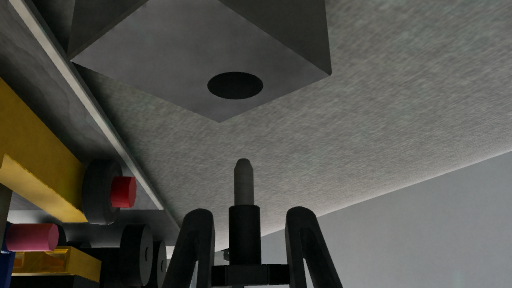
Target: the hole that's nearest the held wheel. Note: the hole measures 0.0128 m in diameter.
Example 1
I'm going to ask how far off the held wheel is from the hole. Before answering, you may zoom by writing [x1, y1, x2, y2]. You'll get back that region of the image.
[120, 18, 390, 288]
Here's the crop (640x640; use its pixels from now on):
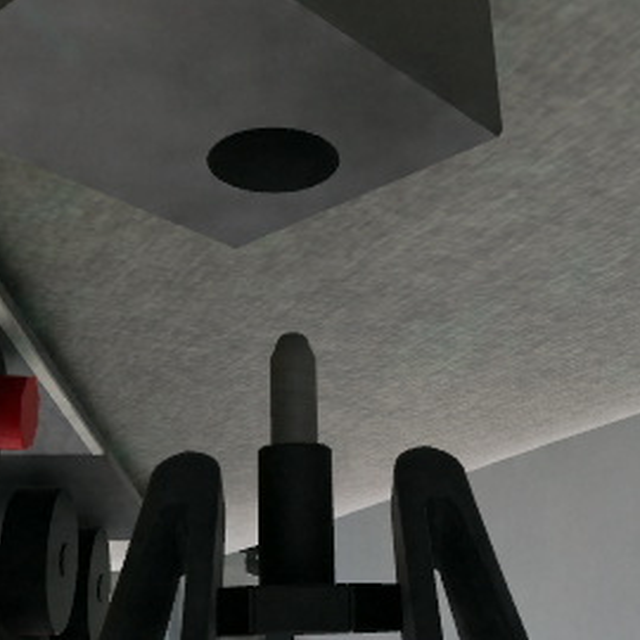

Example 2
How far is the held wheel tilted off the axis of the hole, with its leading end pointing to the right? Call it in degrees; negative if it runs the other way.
0

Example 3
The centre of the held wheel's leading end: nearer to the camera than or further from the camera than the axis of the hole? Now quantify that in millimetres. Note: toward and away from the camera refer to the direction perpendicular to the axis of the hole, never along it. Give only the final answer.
6.9 mm further

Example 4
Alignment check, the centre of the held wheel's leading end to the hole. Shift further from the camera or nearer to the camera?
nearer

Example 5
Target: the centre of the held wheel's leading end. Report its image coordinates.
(292, 334)

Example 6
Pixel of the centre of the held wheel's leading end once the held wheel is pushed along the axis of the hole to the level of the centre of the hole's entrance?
(290, 195)

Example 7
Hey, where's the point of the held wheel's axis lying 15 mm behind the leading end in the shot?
(295, 490)

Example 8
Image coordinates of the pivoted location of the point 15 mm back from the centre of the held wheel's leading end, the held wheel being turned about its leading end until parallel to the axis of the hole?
(294, 487)

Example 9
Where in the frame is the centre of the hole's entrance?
(273, 162)

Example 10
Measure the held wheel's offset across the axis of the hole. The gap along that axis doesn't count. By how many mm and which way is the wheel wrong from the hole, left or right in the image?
1.7 mm right

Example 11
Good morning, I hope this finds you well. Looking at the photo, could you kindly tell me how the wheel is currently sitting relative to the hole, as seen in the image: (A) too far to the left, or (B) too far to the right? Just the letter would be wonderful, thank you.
B

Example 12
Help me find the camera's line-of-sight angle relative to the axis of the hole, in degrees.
61

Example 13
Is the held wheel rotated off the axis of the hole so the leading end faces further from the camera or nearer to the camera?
nearer

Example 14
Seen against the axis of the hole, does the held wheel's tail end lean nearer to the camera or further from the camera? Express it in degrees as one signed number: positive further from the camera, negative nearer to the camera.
+6

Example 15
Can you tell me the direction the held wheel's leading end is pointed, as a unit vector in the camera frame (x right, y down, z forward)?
[-0.03, -0.96, 0.28]
